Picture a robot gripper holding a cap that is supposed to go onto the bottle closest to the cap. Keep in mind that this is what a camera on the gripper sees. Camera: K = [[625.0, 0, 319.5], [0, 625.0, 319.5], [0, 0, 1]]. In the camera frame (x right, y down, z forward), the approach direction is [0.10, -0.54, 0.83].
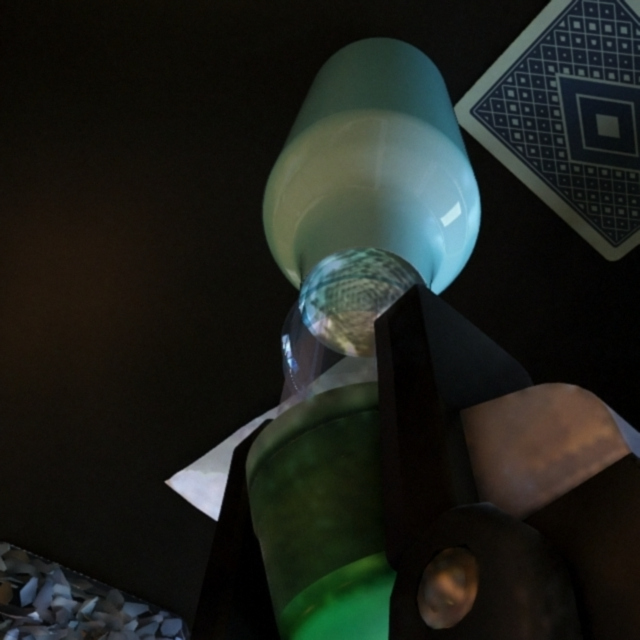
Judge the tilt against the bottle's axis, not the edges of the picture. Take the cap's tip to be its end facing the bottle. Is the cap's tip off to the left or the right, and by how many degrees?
The left, 19°
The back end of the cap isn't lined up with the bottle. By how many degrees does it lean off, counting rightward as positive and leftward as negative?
+19°
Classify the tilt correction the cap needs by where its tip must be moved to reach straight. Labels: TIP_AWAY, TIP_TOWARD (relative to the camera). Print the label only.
TIP_AWAY
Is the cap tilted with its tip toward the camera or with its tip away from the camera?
It's tilted 11° with its tip toward the camera.
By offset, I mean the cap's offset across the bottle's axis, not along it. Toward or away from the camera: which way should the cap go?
Away from the camera
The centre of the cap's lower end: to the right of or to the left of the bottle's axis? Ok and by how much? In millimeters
Left, 1 mm
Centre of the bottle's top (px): (355,431)
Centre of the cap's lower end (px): (349,449)
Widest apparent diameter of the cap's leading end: 211 px
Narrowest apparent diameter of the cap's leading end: 115 px
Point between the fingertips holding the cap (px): (371,402)
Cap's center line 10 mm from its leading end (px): (372,523)
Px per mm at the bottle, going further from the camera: 5.7
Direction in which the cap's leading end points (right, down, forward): [-0.23, -0.68, 0.69]
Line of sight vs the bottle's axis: 43°
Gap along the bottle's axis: 5 mm
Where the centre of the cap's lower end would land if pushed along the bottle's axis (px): (351,420)
